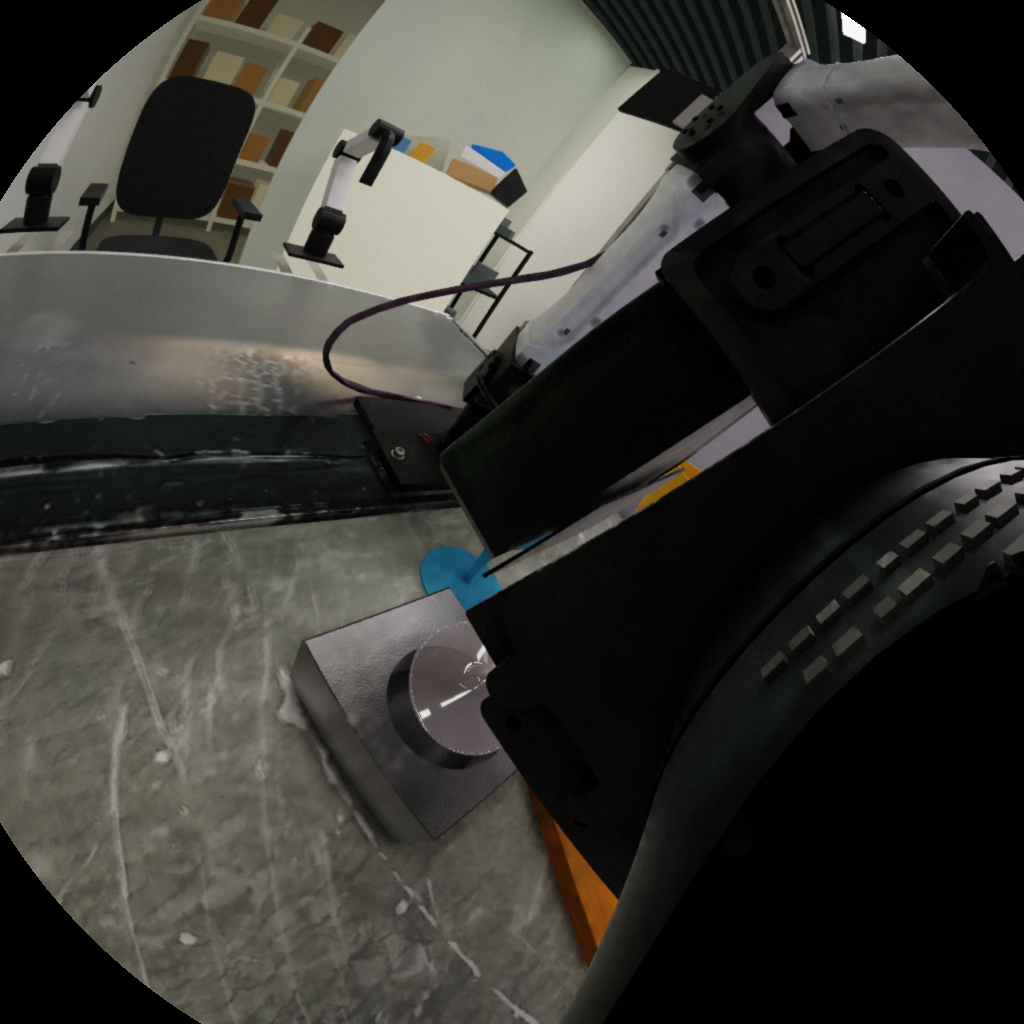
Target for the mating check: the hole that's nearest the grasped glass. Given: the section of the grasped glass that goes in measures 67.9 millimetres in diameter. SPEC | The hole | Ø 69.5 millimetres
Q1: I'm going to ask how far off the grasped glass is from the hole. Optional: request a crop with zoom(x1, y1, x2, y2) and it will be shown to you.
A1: zoom(330, 530, 580, 780)
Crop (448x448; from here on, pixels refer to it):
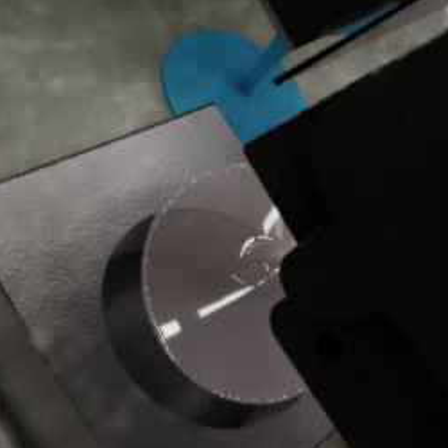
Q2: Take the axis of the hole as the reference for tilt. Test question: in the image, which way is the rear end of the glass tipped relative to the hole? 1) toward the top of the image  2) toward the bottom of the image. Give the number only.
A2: 2
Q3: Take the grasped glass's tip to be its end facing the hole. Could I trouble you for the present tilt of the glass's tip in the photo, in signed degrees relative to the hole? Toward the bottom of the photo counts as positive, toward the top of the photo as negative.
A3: -13°
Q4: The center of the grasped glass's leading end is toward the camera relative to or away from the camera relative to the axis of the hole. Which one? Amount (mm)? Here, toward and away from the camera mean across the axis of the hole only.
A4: 5 mm away
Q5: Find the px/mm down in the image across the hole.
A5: 3.5
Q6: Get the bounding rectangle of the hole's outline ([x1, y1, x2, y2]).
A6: [101, 208, 319, 429]
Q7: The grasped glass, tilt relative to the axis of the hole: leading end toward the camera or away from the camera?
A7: away
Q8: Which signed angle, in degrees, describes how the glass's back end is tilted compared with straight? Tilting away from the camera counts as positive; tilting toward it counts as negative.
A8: -7°
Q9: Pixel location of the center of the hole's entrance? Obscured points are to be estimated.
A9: (216, 313)
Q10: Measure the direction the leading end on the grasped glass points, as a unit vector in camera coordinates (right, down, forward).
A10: [-0.60, 0.45, 0.66]
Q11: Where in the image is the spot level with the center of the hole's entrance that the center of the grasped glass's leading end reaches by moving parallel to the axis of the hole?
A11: (226, 303)
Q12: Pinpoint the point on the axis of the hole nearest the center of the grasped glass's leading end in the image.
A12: (244, 293)
